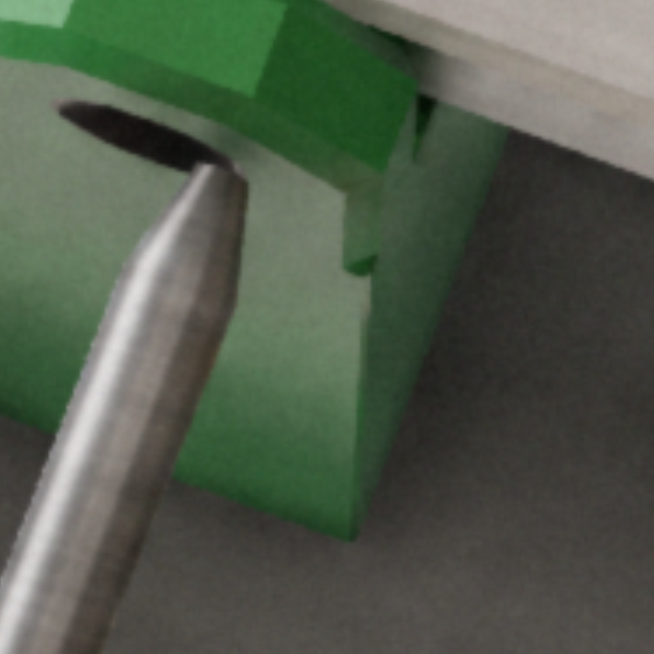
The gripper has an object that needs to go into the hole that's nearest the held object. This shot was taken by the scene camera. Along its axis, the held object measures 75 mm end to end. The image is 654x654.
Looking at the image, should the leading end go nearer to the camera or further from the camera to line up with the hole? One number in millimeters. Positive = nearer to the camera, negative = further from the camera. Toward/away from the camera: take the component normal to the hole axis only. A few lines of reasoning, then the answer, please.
Leading end at (223, 173), hole at (149, 139)
Gap along the axis ≈ 1.2 mm
Pushed straight in, it lands at (231, 151)
Its miss has a component of 18.3 px nearer to the camera
Scale that way ≈ 3.74 px/mm
Offset = 18.3 / 3.74 = 4.9 mm
Final answer: -4.9
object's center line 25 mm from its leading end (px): (43, 639)
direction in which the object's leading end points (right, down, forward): [0.36, -0.91, 0.20]
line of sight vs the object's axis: 81 degrees
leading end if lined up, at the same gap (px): (140, 161)
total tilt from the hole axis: 1 degree
